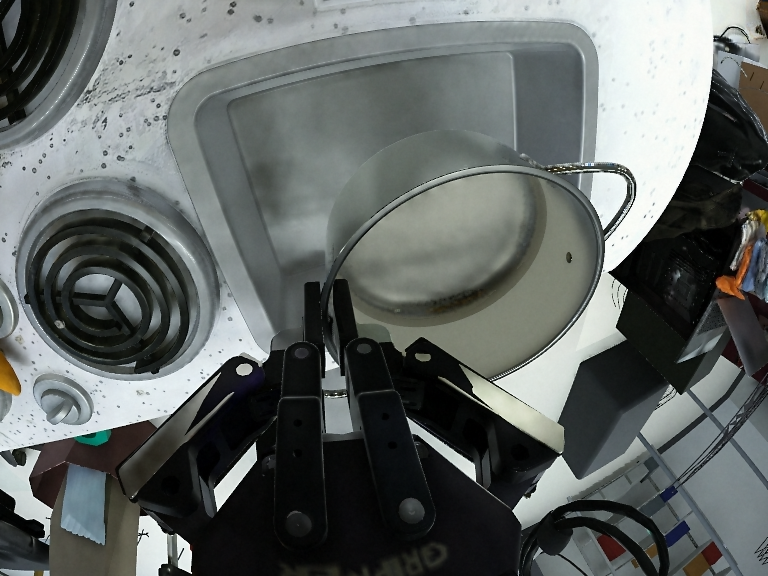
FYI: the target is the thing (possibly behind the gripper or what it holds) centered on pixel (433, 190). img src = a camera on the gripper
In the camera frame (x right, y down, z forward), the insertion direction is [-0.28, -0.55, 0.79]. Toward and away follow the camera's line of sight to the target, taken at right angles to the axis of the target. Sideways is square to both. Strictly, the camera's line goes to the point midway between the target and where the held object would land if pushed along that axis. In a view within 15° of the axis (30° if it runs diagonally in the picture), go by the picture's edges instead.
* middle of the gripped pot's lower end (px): (435, 229)
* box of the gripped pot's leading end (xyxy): [338, 137, 523, 300]
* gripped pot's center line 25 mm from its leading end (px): (449, 257)
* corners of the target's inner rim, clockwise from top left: (188, 104), (584, 43), (571, 255), (282, 348)
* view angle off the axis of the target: 31°
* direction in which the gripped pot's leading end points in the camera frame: [-0.17, -0.65, 0.74]
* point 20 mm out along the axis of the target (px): (448, 203)
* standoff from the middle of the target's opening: 19 mm
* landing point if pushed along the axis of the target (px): (422, 215)
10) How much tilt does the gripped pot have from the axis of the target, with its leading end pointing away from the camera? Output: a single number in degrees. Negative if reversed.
0
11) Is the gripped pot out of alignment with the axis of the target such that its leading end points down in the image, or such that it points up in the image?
up
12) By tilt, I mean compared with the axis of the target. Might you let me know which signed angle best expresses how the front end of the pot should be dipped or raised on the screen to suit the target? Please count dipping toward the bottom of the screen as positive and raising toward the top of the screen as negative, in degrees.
+9°
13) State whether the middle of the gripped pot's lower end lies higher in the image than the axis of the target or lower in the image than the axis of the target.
lower
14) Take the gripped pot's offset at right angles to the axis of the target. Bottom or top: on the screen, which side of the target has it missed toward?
bottom
